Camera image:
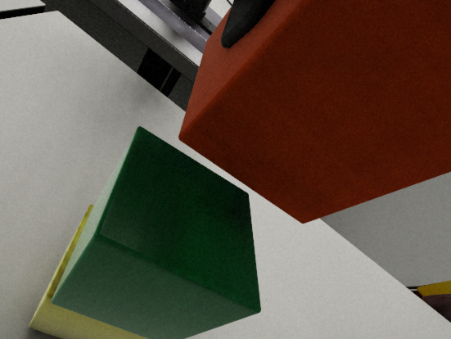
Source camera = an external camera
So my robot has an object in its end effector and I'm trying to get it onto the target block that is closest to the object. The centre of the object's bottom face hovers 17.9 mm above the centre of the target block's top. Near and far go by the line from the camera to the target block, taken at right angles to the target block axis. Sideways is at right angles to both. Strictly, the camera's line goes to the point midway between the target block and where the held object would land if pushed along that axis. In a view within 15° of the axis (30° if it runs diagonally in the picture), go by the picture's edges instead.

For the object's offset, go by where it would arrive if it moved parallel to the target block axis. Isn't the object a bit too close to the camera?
No
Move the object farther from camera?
No
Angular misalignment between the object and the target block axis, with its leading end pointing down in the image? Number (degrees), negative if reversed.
-8
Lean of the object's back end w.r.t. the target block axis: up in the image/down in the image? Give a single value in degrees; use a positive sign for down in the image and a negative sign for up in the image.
8
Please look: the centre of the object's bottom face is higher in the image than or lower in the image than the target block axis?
higher
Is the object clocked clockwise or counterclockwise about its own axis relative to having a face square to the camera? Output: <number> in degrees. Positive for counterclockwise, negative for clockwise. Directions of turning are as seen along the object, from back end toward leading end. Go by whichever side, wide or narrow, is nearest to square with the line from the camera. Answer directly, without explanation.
28
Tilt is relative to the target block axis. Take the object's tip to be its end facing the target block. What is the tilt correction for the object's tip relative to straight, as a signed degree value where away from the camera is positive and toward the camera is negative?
-9°
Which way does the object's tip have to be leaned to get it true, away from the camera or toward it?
Toward
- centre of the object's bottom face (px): (252, 130)
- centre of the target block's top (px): (194, 207)
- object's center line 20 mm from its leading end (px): (311, 82)
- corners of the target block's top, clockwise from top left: (138, 123), (250, 192), (264, 314), (93, 235)
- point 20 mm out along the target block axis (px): (242, 162)
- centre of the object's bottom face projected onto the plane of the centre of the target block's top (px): (216, 167)
